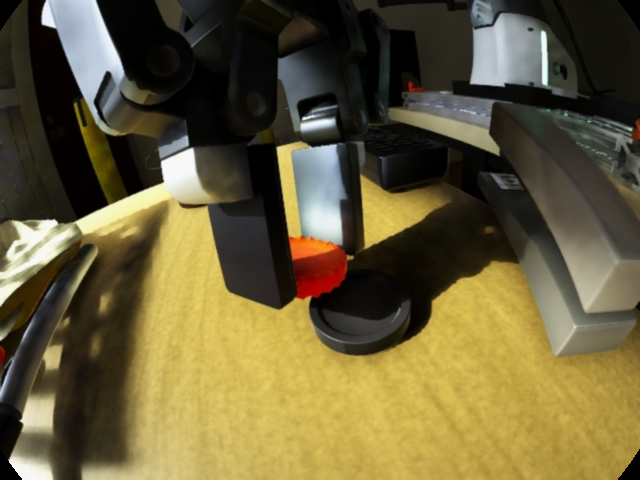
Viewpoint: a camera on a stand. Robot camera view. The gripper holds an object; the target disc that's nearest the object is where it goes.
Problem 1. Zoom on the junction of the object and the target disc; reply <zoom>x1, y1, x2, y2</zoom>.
<zoom>180, 140, 480, 440</zoom>
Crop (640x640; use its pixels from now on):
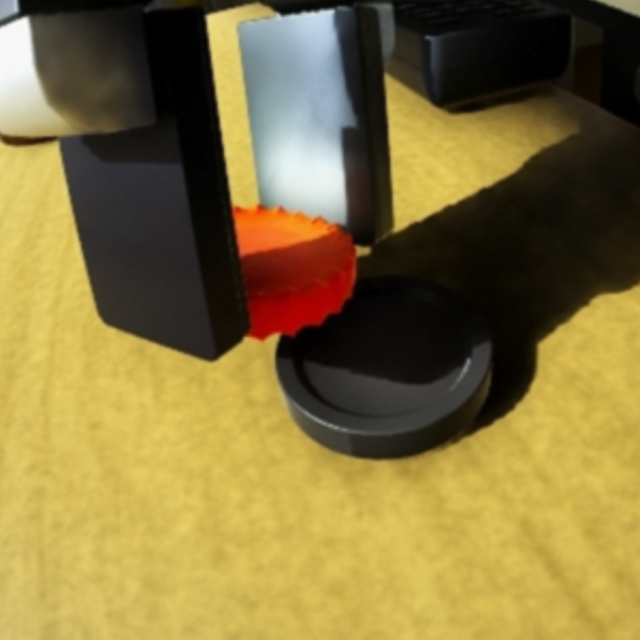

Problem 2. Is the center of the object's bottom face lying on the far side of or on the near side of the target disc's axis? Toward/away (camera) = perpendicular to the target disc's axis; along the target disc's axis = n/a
Far side

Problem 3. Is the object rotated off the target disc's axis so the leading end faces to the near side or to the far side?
Near side

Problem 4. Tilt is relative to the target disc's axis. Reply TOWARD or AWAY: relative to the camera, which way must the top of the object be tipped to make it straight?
TOWARD

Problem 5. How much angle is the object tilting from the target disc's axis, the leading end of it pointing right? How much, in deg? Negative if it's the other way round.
-10

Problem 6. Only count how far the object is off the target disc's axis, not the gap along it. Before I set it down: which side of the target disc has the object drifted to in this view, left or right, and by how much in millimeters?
Left, 17.8 millimeters
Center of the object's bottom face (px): (246, 282)
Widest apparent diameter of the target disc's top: 220 px
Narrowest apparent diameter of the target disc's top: 157 px
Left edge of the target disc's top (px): (273, 365)
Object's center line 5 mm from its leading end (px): (245, 252)
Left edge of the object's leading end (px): (140, 286)
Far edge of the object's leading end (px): (244, 238)
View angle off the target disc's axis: 44 degrees
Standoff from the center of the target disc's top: 8.5 mm
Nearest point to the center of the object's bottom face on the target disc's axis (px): (378, 300)
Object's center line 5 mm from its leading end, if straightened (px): (239, 256)
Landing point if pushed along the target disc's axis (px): (258, 323)
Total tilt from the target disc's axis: 13 degrees
